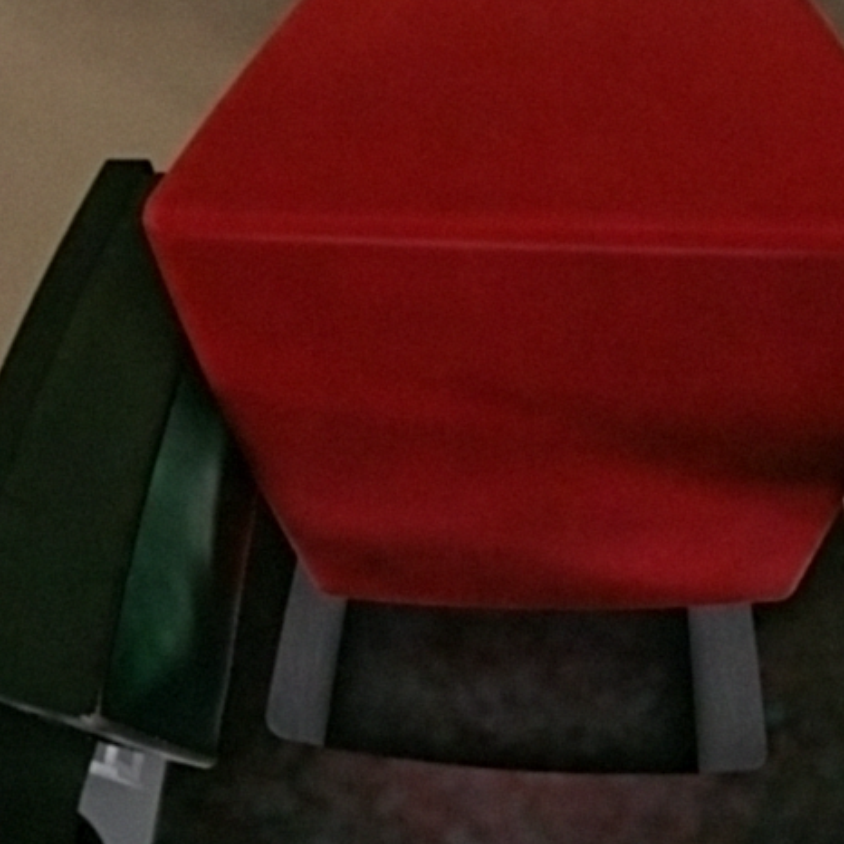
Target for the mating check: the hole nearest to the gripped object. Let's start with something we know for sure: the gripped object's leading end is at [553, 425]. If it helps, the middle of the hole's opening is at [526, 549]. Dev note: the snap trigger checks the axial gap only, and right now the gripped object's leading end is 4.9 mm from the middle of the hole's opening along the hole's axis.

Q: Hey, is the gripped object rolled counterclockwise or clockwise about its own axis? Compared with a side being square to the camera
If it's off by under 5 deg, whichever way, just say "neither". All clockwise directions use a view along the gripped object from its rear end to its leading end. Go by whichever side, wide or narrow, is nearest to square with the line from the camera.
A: neither

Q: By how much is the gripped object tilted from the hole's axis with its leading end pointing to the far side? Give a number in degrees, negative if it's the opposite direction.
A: -2

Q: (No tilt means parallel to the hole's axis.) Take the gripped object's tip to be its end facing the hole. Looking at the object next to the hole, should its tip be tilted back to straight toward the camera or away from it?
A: Its tip should be tilted back away from the camera.

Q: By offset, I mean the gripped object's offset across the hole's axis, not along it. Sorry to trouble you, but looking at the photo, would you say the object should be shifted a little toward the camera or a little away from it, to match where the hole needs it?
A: toward

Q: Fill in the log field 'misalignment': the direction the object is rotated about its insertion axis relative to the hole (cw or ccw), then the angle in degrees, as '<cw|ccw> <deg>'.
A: ccw 2

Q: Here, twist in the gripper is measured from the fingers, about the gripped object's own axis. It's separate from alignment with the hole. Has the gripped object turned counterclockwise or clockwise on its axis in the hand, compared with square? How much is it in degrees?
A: 1 deg clockwise
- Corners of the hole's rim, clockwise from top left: [350, 353], [724, 388], [768, 768], [262, 734]
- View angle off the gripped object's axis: 37 deg
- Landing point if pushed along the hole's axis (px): [550, 447]
